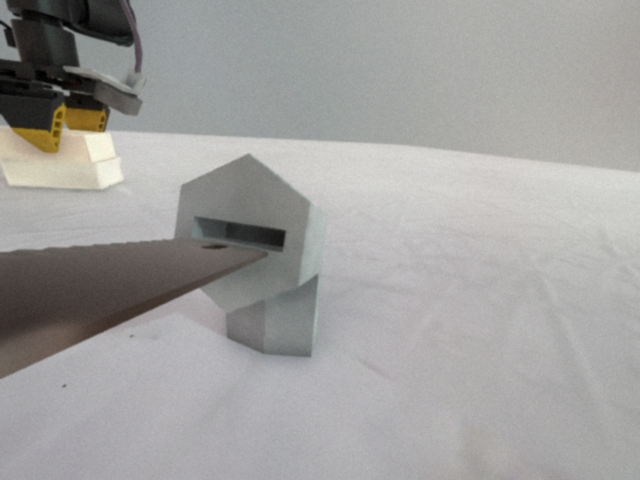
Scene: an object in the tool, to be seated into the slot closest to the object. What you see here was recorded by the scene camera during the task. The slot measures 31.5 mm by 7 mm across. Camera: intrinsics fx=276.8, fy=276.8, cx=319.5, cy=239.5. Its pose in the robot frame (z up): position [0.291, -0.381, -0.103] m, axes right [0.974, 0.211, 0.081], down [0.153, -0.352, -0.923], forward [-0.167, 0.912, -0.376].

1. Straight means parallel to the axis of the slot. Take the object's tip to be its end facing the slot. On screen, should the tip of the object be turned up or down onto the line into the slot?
down

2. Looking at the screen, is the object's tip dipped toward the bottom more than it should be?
No

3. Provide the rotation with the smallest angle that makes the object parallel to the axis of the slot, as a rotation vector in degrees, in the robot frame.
[-1, -3, -7]

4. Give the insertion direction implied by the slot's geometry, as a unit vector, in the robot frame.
[0.00, 0.94, -0.35]

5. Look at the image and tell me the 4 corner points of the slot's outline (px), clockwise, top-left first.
(194, 216), (285, 230), (282, 252), (191, 237)

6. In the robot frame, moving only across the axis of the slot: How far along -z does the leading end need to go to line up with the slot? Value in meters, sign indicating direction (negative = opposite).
-0.0039

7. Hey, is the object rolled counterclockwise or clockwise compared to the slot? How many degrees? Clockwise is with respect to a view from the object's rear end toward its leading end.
Clockwise, 1°

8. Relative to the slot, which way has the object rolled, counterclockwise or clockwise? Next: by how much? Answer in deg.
Clockwise, 1°

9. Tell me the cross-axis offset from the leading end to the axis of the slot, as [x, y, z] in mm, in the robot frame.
[0.6, 1.5, 3.9]

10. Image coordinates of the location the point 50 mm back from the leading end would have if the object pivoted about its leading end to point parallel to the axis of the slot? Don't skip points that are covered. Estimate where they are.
(40, 257)

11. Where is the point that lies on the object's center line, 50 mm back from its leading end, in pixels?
(87, 273)

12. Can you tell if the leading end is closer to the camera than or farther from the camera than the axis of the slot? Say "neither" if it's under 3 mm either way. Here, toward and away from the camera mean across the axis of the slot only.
neither

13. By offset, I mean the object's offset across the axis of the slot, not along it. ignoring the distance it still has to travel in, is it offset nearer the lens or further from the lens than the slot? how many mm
further from the lens, 1.2 mm

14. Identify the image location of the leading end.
(229, 246)

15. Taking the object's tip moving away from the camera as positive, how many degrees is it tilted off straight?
8°

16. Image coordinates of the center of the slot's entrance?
(237, 233)

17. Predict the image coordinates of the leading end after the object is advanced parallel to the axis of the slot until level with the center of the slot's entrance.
(233, 246)

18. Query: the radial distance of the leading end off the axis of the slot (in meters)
0.0042 m
